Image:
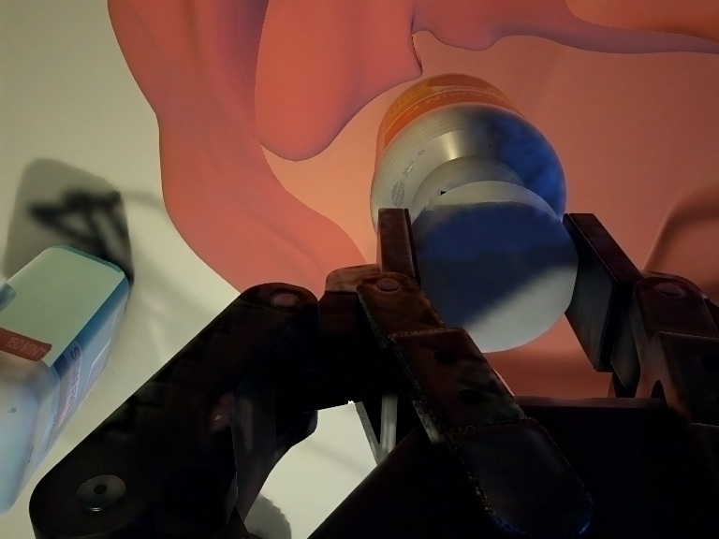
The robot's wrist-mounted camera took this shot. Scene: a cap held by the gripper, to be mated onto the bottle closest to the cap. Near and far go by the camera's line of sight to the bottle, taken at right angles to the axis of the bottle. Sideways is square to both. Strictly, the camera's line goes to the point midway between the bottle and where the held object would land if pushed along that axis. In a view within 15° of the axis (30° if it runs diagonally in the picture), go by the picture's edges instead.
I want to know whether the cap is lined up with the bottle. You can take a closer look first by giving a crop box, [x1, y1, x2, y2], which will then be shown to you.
[390, 90, 630, 330]
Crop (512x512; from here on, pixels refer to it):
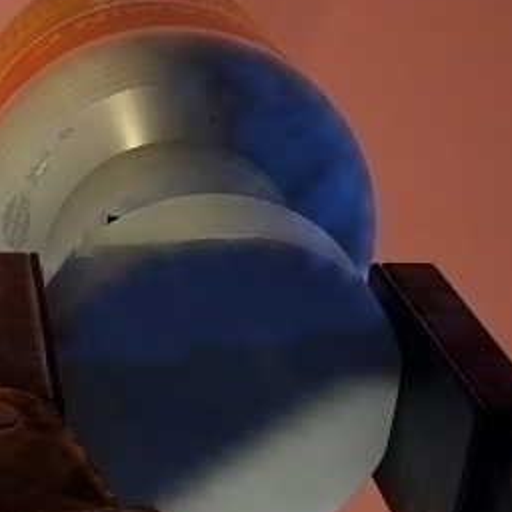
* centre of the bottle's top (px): [185, 306]
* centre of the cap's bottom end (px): [198, 357]
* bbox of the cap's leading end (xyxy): [25, 194, 373, 503]
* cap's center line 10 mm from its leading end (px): [214, 399]
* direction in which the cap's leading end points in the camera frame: [-0.01, -0.47, 0.88]
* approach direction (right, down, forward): [0.04, -0.40, 0.91]
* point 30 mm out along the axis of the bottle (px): [220, 412]
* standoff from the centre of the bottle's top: 11 mm
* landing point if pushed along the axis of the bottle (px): [186, 321]
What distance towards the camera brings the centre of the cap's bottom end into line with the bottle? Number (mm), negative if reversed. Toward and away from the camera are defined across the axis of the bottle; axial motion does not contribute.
2
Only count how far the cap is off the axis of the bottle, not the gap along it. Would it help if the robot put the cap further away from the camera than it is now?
No
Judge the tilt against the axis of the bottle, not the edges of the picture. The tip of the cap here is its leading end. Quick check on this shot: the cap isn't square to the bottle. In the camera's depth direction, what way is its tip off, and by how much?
Toward the camera, 4.9°
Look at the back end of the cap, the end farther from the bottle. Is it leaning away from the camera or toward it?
Away
